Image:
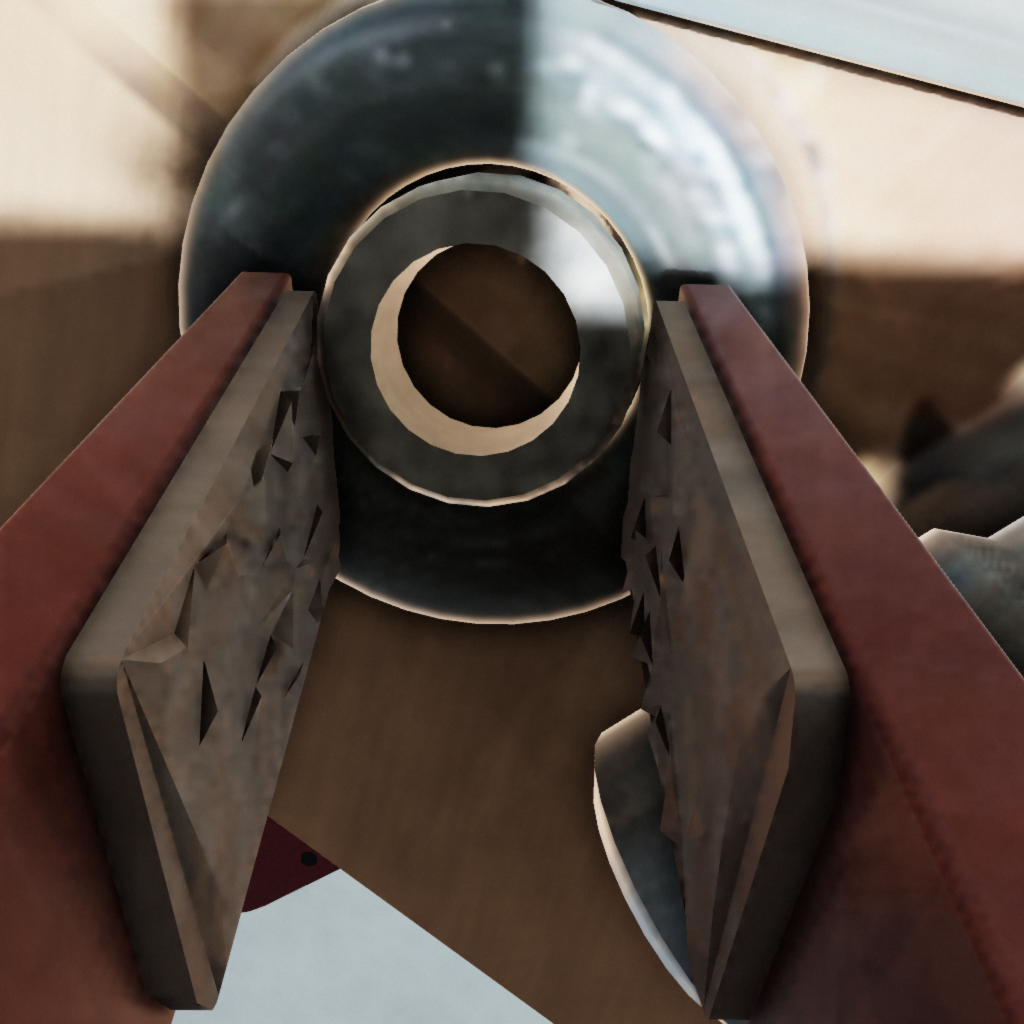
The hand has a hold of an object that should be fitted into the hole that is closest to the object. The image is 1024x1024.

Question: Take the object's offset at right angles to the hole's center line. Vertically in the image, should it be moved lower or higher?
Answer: Lower
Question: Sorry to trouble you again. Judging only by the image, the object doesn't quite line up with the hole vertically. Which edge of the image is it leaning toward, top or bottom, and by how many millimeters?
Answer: Top, 1 mm
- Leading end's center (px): [489, 336]
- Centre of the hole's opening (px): [479, 344]
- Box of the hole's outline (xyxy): [271, 115, 693, 542]
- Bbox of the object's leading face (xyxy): [339, 172, 644, 483]
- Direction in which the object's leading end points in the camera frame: [0.09, -0.32, 0.94]
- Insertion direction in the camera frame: [0.09, -0.32, 0.94]
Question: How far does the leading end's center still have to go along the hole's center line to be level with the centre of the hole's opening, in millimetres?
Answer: Hard to tell when looking along the axis: about 0 to 5 mm. A side view would help.
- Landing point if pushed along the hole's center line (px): [493, 330]
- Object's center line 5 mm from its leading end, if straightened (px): [480, 346]
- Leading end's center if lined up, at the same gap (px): [474, 350]
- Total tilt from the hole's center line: 0 deg
